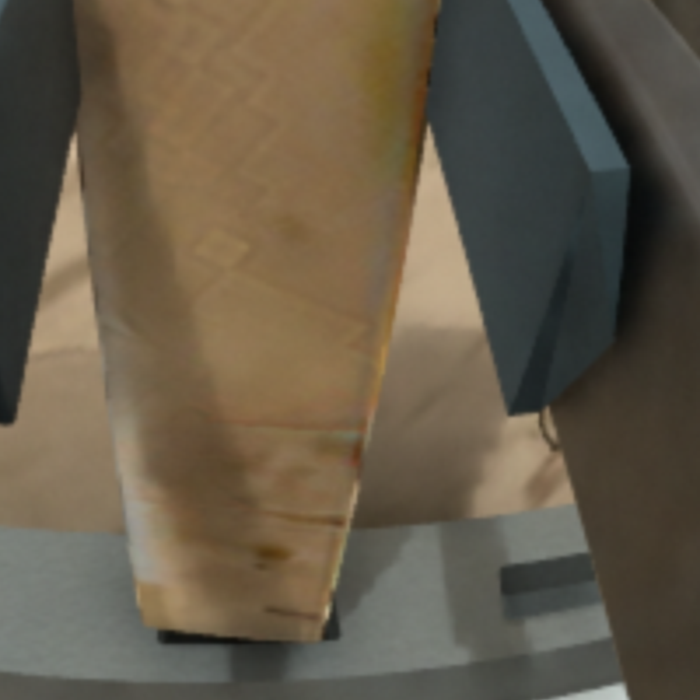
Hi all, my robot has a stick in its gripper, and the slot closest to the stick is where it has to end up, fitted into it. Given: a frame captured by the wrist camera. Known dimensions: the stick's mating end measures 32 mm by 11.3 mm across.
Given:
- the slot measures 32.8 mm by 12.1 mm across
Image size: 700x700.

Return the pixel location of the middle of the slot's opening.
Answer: (248, 615)
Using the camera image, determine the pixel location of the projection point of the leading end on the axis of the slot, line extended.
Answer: (248, 613)
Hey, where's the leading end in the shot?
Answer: (234, 611)
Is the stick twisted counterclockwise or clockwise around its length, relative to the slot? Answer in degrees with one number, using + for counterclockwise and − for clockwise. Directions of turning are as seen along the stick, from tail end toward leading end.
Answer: -8
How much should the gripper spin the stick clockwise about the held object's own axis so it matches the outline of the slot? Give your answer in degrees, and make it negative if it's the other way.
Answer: -8
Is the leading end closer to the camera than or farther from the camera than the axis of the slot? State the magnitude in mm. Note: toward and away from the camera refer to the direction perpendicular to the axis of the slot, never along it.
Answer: 0 mm
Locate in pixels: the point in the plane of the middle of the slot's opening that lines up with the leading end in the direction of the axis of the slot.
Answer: (234, 613)
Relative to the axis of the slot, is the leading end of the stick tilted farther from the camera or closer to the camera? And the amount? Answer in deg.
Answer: Closer, 1 degree
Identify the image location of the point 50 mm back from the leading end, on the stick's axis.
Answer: (237, 489)
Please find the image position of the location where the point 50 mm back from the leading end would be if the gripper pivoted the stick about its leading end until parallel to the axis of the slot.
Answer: (239, 494)
